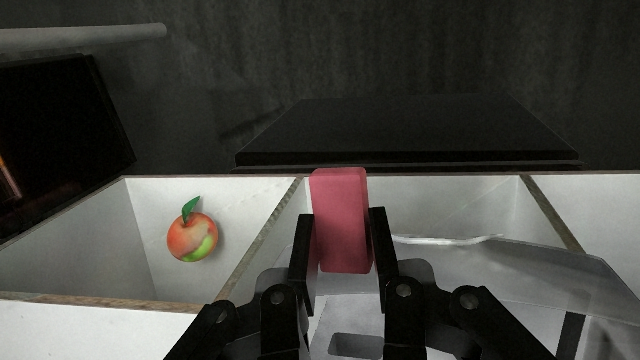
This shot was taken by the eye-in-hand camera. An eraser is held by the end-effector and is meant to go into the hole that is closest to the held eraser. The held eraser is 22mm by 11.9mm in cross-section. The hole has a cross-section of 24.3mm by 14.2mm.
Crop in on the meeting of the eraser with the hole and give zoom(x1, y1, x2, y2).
zoom(210, 100, 470, 360)
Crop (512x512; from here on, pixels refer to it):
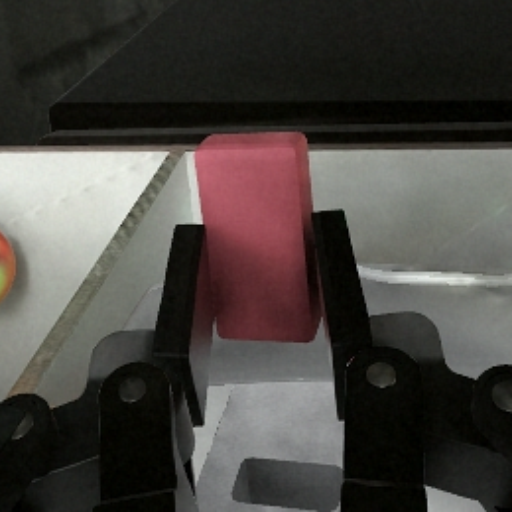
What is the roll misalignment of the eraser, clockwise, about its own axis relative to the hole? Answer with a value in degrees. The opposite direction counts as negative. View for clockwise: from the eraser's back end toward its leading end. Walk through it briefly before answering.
Across its leading end, its midline runs from [223, 328] to [319, 332]
Matched to the hole, that would run from [223, 329] to [319, 332]
So it's rolled about 1° clockwise
=> +1
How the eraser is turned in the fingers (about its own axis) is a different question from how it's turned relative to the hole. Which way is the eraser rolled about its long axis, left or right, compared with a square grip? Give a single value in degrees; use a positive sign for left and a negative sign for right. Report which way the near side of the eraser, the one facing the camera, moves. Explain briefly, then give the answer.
Across its leading end, its midline runs from [223, 328] to [319, 332]
Square in the fingers, that would run from [221, 334] to [319, 327]
So it's rolled about 12° left
=> +12
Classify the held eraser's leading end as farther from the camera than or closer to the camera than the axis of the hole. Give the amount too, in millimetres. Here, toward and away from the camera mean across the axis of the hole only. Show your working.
Leading end at [270, 330], hole at [287, 483]
Gap along the axis ≈ 36.5 mm
Pushed straight in, it lands at [284, 462]
Its miss has a component of 20.8 px farther from the camera
Scale that way ≈ 3.14 px/mm
Offset = 20.8 / 3.14 = 6.6 mm
=> 6.6 mm farther
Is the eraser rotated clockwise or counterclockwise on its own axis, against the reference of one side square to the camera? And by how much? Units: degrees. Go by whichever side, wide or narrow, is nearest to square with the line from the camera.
16° clockwise
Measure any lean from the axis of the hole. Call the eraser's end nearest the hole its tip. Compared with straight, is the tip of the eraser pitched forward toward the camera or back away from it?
The tip is pitched forward toward the camera.
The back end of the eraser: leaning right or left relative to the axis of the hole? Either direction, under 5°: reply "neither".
neither
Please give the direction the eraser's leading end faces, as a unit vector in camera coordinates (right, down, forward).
[0.12, 0.95, 0.29]
